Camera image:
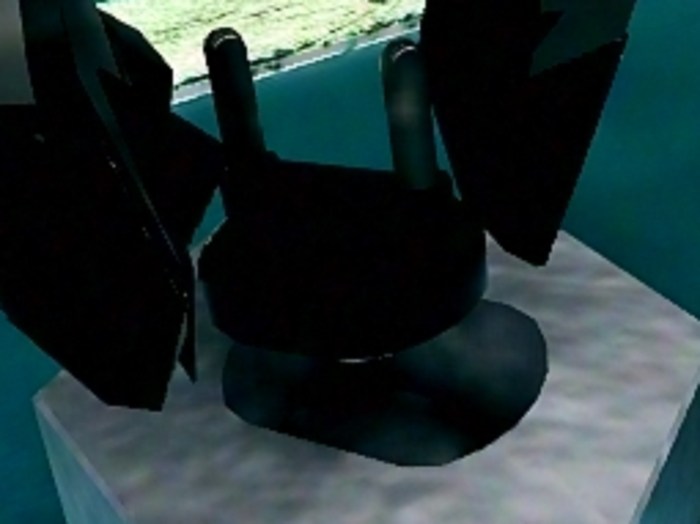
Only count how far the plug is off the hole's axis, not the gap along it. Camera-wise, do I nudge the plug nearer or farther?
nearer

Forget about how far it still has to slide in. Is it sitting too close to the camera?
No

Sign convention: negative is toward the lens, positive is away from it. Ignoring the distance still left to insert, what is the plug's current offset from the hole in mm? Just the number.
3.6

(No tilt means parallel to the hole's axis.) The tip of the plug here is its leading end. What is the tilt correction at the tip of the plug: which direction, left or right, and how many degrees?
Left, 3°

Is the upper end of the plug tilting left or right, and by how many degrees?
Left, 3 degrees

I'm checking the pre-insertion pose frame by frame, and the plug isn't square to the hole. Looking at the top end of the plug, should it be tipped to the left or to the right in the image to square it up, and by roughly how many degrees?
To the right, about 3°

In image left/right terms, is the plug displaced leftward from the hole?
Yes

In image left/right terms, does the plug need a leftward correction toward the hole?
No

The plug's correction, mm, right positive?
3.2 mm

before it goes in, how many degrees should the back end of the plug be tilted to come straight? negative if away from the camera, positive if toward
+6°

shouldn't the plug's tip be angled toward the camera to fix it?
no

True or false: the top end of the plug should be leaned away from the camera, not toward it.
False
